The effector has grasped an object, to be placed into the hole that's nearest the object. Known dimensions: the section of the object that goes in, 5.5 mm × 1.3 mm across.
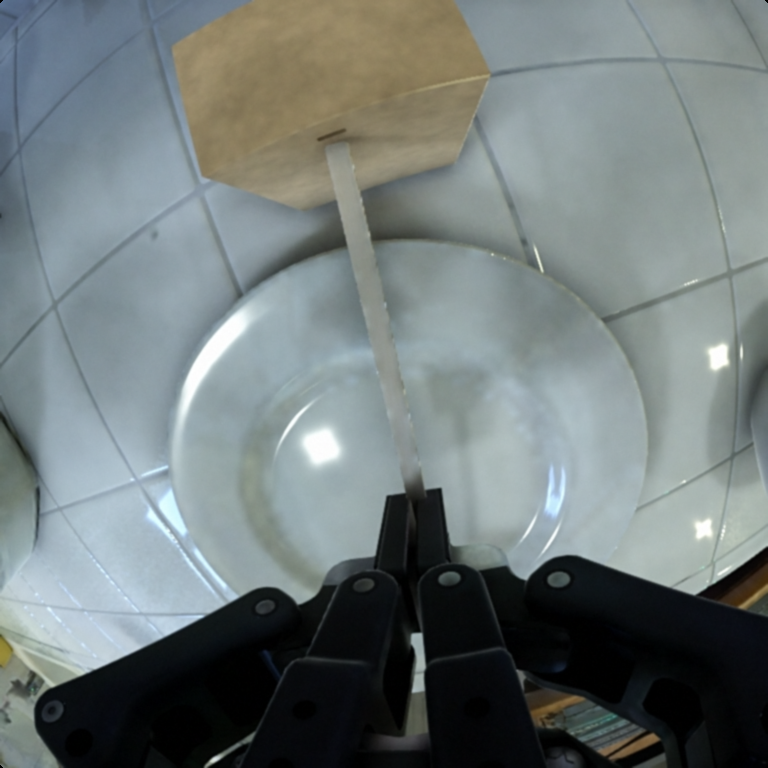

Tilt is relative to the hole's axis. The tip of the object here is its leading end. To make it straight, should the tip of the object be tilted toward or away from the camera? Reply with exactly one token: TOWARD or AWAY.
AWAY
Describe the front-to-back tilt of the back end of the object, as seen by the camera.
Leaning away from the camera
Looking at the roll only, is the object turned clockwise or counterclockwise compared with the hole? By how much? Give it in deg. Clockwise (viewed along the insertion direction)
counterclockwise, 2°
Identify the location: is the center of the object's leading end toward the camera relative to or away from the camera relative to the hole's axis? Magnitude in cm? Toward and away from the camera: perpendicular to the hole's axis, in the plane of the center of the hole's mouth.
away, 0.43 cm
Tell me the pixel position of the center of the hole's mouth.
[331, 134]
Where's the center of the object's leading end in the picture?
[336, 143]
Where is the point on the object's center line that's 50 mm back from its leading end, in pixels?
[384, 356]
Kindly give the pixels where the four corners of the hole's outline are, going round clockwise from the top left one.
[315, 138], [345, 127], [347, 131], [318, 141]
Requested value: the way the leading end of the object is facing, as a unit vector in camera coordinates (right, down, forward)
[-0.21, -0.92, -0.32]
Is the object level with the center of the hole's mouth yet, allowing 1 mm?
yes
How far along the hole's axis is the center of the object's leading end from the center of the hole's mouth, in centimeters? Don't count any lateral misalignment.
0.08 cm
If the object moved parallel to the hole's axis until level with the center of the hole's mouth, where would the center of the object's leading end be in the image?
[335, 141]
